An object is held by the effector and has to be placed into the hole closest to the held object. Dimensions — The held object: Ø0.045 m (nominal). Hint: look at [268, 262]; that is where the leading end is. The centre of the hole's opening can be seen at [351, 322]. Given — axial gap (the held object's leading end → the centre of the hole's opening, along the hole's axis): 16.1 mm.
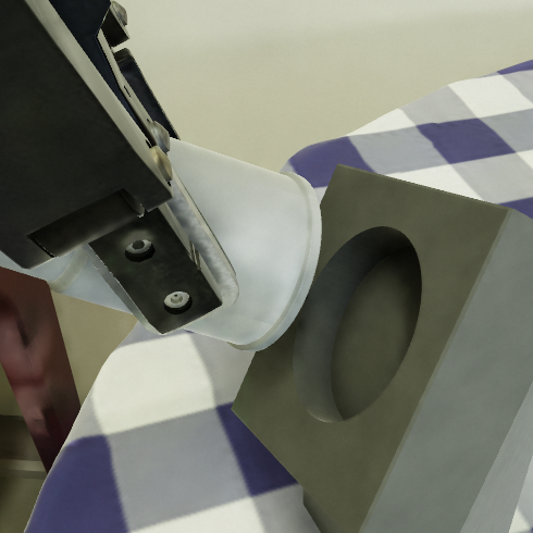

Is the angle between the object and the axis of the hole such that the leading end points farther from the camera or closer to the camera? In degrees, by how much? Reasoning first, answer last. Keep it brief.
Leading end at [268, 262]
10 mm back along its center line: [233, 252]
If it were straight, that would be at [233, 248]
The difference has a component of 0.8 px closer to the camera
At about 1.67 px/mm, that's 0.8 / 1.67 = 0.5 mm
Its rear end leans asin(0.5 / 10) = 3° that way, so its leading end points farther from the camera
Answer: Farther, 3 degrees

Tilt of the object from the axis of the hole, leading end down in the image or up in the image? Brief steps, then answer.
Leading end at [268, 262]
10 mm back along its center line: [233, 252]
If it were straight, that would be at [233, 248]
The difference has a component of 3.3 px down in the image
At about 4.18 px/mm, that's 3.3 / 4.18 = 0.8 mm
Its rear end leans asin(0.8 / 10) = 5° that way, so its leading end points up in the image
Answer: Up

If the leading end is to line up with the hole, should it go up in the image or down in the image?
Down

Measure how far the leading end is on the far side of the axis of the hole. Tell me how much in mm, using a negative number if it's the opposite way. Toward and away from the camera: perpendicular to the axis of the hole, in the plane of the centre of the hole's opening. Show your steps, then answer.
Leading end at [268, 262], hole at [351, 322]
Gap along the axis ≈ 16.1 mm
Pushed straight in, it lands at [320, 284]
Its miss has a component of 42.8 px farther from the camera
Scale that way ≈ 2.11 px/mm
Offset = 42.8 / 2.11 = 20.3 mm
Answer: 20.3

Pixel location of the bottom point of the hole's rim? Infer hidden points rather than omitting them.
[313, 417]

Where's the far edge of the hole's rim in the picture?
[305, 302]

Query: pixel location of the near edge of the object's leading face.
[313, 279]

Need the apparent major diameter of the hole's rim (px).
206 px

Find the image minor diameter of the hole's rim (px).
112 px

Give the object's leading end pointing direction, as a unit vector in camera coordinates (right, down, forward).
[0.80, 0.20, 0.57]
